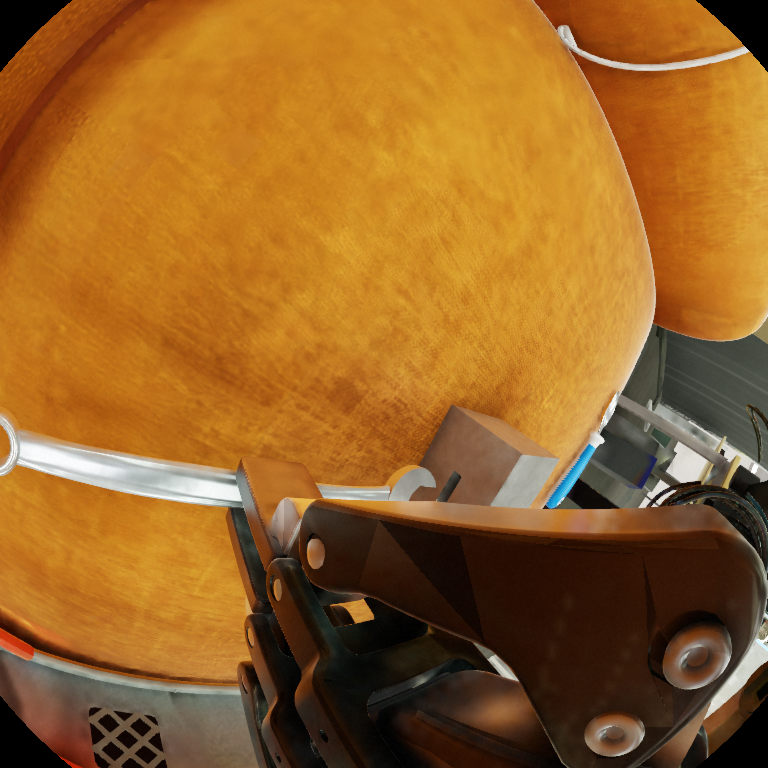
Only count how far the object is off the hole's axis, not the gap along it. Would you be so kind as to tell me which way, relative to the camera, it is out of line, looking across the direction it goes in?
Toward the camera

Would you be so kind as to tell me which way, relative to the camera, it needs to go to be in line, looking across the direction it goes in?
Away from the camera

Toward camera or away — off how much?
4.0 mm toward the camera.

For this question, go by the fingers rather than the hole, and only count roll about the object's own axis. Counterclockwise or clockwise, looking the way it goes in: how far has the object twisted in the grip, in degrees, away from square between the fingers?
counterclockwise, 22.0 degrees

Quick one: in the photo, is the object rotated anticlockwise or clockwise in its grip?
It's rotated anticlockwise in its grip.

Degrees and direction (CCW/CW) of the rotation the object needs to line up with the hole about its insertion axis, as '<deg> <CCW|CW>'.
21.2 CW

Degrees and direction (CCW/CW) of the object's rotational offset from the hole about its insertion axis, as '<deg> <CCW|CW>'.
21.2 CCW

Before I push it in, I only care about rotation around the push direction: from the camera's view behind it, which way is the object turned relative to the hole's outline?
Counterclockwise
